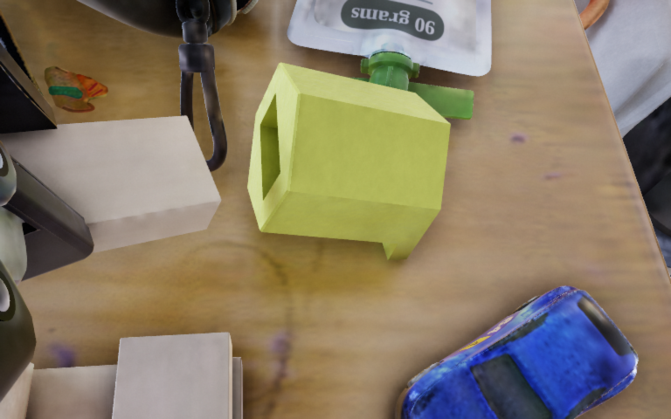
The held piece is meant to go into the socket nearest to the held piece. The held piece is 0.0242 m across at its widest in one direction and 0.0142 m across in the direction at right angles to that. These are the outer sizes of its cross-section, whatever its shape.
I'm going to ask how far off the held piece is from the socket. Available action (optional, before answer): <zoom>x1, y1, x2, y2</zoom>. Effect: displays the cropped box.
<zoom>0, 39, 380, 419</zoom>
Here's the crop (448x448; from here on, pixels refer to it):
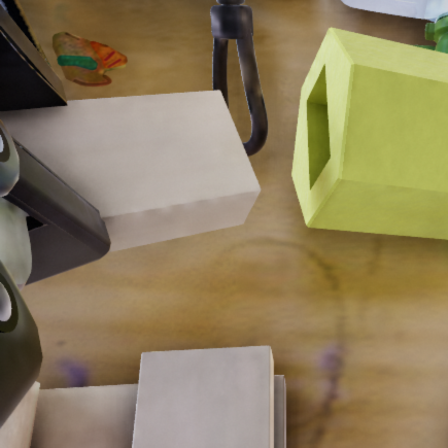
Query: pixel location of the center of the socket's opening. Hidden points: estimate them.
x=317, y=127
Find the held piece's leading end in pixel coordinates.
x=232, y=157
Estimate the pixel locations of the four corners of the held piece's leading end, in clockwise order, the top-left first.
x=220, y=89, x=262, y=189, x=243, y=224, x=206, y=130
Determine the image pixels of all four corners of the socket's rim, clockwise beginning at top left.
x=325, y=62, x=330, y=157, x=309, y=191, x=306, y=101
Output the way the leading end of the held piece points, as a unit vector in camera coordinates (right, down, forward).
[0.80, -0.17, 0.58]
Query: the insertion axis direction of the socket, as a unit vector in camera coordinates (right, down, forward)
[0.91, 0.10, 0.40]
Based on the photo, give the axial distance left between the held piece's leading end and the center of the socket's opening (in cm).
1.9 cm
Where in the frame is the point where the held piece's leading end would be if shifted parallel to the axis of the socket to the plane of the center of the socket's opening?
x=319, y=168
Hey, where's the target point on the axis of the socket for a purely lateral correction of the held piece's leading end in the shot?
x=233, y=114
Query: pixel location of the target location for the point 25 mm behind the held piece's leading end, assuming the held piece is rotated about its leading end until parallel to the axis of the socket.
x=97, y=140
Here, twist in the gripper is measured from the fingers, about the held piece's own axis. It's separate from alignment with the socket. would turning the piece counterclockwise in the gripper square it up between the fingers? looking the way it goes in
no
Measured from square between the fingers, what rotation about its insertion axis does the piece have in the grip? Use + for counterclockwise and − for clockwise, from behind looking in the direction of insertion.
4°
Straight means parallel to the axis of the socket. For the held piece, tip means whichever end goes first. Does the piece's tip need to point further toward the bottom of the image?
Yes
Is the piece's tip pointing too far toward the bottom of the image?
No
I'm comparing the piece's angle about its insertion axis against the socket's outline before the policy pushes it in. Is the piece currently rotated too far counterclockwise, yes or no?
Yes.
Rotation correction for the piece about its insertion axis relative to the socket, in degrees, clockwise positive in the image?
+3
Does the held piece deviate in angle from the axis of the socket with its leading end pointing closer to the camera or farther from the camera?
Farther
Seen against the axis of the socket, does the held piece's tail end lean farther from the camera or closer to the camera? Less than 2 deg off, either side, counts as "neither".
Closer
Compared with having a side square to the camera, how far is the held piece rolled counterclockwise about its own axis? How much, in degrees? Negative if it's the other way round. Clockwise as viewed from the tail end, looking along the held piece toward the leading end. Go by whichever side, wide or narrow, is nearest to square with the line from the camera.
+31
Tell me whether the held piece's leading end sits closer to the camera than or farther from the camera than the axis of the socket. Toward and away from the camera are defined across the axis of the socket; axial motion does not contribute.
Closer
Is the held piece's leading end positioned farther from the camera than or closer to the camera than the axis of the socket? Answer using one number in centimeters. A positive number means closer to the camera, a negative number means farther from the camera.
+0.6
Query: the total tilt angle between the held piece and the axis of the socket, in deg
20 deg
